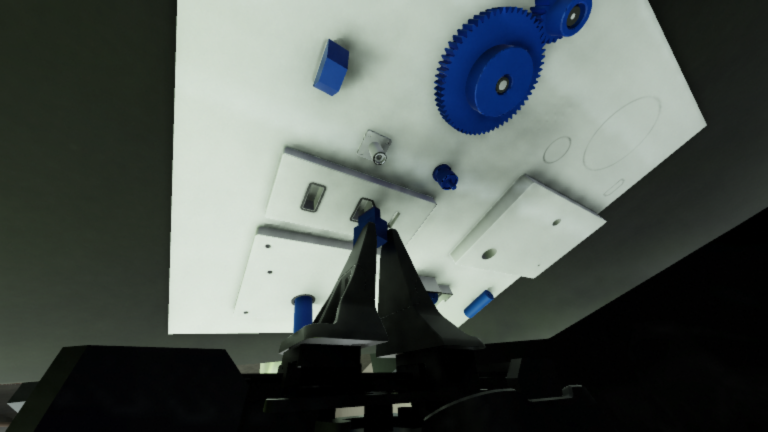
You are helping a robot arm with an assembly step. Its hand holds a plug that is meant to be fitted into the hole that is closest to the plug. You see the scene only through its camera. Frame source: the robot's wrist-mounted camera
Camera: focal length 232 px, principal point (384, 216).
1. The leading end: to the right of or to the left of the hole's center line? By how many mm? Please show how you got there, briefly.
Leading end at (370, 213), hole at (363, 211)
Gap along the axis ≈ 4.5 mm
Pushed straight in, it lands at (368, 209)
Its miss has a component of 5.5 px right
Scale that way ≈ 1.36 px/mm
Offset = 5.5 / 1.36 = 4.0 mm
So: 4.0 mm right

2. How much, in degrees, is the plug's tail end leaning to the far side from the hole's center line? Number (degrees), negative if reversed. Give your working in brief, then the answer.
Leading end at (370, 213)
10 mm back along its center line: (370, 224)
If it were straight, that would be at (372, 222)
The difference has a component of 1.5 px to the far side
At about 1.04 px/mm, that's 1.5 / 1.04 = 1.4 mm
Its tail end leans asin(1.4 / 10) = 8° that way, so its leading end points to the near side
So: 8

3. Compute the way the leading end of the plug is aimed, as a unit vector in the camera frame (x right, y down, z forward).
[-0.05, -0.78, 0.62]

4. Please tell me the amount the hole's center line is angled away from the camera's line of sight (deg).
40

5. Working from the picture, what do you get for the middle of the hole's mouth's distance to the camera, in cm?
17.1 cm

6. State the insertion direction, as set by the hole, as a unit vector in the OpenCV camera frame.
[-0.24, -0.64, 0.73]
